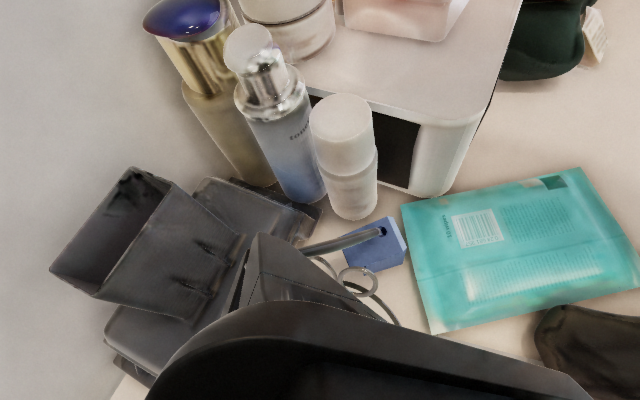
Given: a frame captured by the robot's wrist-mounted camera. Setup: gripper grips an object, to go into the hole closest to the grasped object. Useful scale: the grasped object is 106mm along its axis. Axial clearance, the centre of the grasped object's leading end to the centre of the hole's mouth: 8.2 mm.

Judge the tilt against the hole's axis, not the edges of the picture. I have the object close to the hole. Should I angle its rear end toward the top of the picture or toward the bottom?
Top
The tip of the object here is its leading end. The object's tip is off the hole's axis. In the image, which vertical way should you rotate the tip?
Down
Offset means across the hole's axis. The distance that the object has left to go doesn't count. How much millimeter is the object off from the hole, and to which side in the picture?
1.7 mm to the left
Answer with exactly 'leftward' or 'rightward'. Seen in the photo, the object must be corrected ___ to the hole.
rightward
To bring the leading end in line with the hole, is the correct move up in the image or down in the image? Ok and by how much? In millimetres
Down, 0.2 mm
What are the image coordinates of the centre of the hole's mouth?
[381, 231]
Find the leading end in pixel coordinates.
[376, 231]
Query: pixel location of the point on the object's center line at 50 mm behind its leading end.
[337, 242]
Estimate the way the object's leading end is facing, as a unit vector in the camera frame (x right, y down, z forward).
[0.49, -0.01, 0.87]
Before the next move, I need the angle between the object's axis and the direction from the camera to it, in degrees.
20°
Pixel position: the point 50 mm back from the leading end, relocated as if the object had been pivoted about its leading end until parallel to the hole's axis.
[358, 234]
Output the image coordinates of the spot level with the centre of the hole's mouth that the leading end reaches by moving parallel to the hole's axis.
[378, 231]
